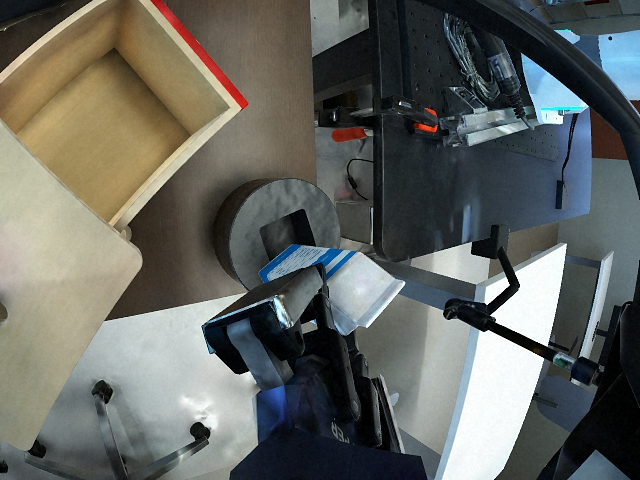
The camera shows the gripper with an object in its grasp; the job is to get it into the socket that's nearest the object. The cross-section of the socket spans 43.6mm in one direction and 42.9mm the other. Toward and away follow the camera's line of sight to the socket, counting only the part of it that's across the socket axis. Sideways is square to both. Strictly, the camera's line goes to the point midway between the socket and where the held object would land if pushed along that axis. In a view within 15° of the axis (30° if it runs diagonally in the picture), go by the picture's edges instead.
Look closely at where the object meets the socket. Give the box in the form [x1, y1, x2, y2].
[220, 140, 450, 370]
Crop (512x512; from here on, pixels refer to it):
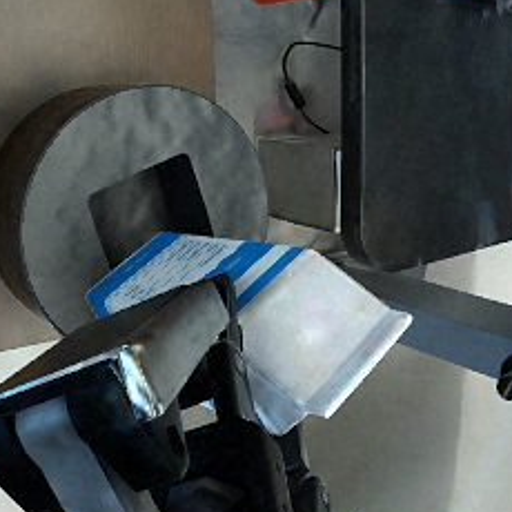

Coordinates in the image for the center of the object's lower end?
[148, 303]

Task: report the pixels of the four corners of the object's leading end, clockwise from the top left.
[81, 294], [162, 228], [209, 310], [135, 377]

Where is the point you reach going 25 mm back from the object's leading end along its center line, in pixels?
[187, 314]

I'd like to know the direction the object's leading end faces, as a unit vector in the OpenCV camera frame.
[-0.60, -0.05, 0.80]

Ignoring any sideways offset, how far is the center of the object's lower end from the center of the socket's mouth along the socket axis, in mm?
4.2 mm

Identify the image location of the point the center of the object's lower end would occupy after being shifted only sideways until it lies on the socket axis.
[161, 229]

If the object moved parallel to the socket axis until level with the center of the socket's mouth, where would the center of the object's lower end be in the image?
[143, 300]

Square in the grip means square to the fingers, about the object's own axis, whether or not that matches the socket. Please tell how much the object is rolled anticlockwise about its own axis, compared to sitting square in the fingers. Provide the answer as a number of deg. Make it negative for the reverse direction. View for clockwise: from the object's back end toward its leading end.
-2

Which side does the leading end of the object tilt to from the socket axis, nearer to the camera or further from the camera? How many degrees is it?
1° nearer

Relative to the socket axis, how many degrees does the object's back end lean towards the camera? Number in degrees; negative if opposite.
-1

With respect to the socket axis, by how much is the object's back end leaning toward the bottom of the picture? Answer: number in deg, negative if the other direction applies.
-6

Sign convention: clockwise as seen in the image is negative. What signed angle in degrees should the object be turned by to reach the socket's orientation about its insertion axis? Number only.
-10

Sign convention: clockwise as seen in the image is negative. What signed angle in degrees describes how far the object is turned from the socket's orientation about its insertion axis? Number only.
10
